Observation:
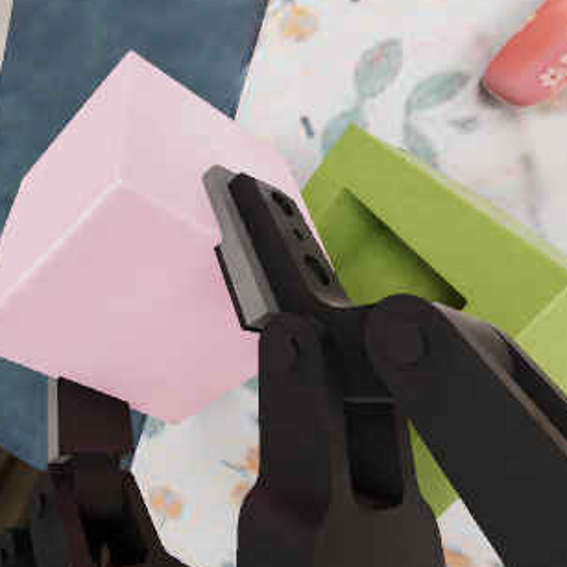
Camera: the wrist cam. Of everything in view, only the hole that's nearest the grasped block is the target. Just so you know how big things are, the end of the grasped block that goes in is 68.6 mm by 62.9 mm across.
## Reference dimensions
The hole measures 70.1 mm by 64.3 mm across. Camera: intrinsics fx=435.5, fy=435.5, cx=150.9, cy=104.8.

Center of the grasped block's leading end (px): [235, 279]

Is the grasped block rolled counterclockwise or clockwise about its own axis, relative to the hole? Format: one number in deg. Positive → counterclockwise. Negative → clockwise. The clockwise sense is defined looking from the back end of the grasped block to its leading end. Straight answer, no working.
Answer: -12
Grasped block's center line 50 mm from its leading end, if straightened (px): [101, 232]
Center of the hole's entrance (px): [338, 302]
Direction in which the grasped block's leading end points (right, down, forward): [0.80, 0.52, 0.31]
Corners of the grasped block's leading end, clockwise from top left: [167, 258], [284, 155], [356, 315], [175, 428]

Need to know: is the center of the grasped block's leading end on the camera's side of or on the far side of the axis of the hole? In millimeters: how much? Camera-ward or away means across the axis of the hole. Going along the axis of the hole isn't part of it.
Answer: Camera's side, 6.1 mm

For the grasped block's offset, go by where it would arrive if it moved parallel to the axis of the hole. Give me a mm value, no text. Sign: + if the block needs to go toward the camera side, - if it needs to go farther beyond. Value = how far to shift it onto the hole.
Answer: -6.1
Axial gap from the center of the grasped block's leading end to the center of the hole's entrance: 54.4 mm
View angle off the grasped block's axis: 52°

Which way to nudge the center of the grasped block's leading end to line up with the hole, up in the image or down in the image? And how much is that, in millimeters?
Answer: Up, 4.4 mm
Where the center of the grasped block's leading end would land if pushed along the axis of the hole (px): [349, 318]
